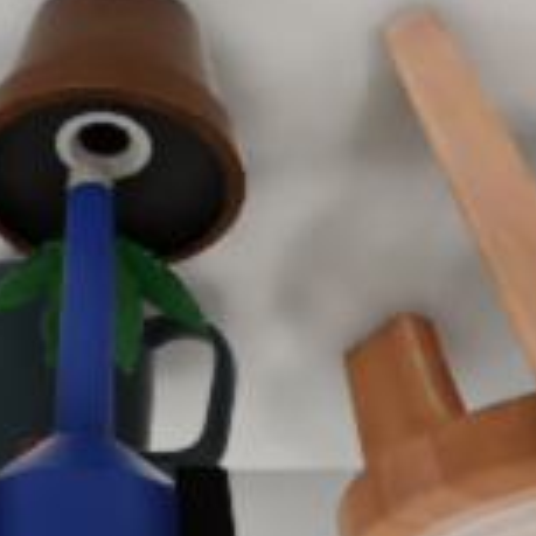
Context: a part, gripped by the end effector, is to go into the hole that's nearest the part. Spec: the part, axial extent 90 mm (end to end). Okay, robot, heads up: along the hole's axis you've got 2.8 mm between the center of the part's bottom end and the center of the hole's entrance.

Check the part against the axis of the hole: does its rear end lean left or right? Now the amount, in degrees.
Right, 3.8 degrees

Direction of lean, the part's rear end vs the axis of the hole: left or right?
Right

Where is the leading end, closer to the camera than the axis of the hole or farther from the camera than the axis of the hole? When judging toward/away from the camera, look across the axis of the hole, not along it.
Farther

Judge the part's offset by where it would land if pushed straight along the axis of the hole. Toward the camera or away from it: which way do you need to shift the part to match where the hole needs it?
Toward

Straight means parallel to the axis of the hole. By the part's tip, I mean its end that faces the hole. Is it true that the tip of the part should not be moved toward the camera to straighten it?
Yes

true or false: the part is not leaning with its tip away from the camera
true

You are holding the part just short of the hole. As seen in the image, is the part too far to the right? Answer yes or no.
No
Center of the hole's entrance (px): [103, 147]
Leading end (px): [91, 169]
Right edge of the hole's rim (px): [136, 150]
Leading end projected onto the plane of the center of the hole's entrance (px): [92, 160]
